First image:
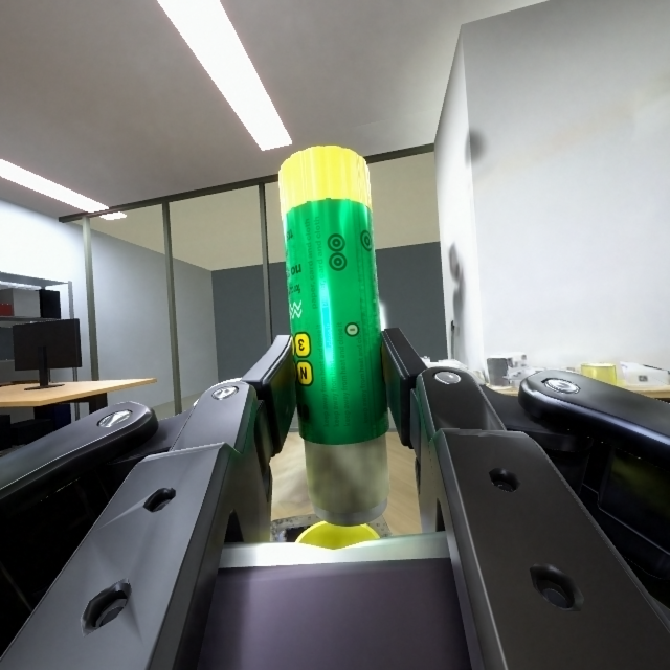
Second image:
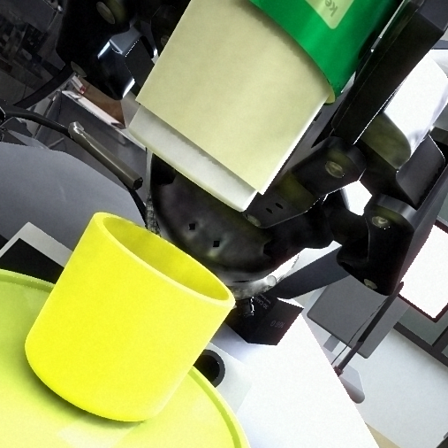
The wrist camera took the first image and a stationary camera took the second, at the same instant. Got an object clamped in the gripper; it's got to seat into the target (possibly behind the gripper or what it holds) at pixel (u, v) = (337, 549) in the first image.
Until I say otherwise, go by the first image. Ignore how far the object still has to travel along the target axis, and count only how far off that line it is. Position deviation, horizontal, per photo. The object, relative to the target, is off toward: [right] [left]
Right
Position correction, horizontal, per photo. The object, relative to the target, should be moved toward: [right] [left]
Left
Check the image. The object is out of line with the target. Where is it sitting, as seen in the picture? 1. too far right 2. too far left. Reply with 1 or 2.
1
